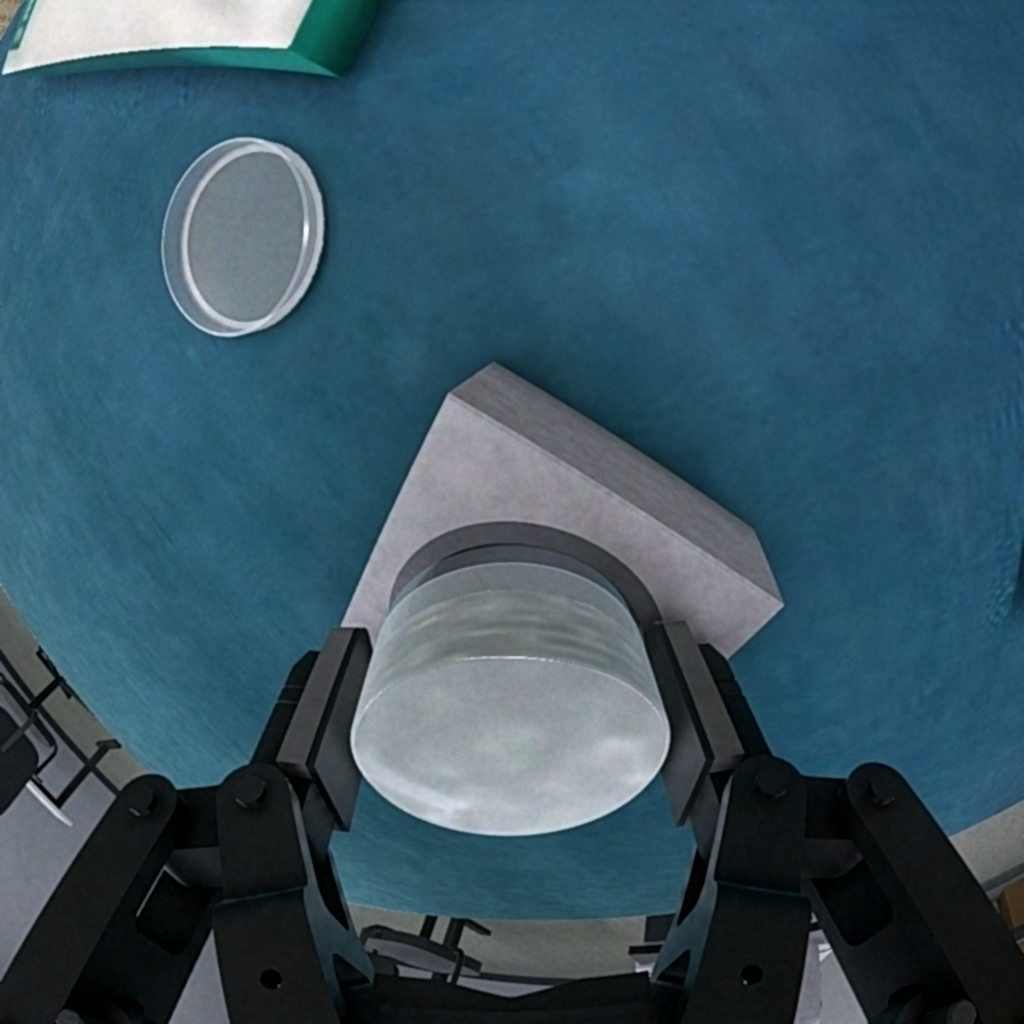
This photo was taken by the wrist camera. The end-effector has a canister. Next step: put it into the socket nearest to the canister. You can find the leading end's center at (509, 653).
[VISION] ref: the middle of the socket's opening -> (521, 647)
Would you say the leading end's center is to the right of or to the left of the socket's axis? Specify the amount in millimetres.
2.3 mm left
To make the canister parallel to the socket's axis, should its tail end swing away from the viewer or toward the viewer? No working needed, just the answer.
Away
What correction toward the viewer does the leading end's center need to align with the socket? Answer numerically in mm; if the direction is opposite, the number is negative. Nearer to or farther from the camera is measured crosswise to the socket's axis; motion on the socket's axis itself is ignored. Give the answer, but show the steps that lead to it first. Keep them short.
Leading end at (509, 653), socket at (521, 647)
Gap along the axis ≈ 7.6 mm
Pushed straight in, it lands at (516, 632)
Its miss has a component of 13.3 px toward the viewer
Scale that way ≈ 3.1 px/mm
Offset = 13.3 / 3.1 = 4.3 mm
Answer: -4.3
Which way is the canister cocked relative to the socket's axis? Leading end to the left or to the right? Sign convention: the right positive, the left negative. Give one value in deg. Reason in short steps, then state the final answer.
Leading end at (509, 653)
30 mm back along its center line: (510, 765)
If it were straight, that would be at (472, 762)
The difference has a component of 37.1 px to the right
At about 5.63 px/mm, that's 37.1 / 5.63 = 6.6 mm
Its tail end leans asin(6.6 / 30) = 13° that way, so its leading end points to the left
Answer: -13
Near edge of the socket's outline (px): (552, 549)
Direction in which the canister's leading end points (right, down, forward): [-0.01, -0.45, 0.89]
